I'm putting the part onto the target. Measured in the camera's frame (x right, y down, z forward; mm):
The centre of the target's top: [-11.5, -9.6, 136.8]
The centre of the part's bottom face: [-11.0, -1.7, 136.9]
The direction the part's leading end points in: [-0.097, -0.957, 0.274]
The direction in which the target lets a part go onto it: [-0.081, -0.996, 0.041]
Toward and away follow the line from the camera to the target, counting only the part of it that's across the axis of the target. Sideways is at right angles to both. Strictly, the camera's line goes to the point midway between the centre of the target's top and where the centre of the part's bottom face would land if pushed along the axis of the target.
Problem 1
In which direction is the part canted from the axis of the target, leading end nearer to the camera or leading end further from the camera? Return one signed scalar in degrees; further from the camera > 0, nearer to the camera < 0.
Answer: 13.6

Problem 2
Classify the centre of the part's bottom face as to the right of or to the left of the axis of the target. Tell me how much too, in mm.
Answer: left, 0.1 mm

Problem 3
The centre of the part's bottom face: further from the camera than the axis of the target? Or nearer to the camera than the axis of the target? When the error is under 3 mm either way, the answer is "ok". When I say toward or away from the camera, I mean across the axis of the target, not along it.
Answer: ok

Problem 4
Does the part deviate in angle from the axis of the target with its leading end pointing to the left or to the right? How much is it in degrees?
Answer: 0.0 deg
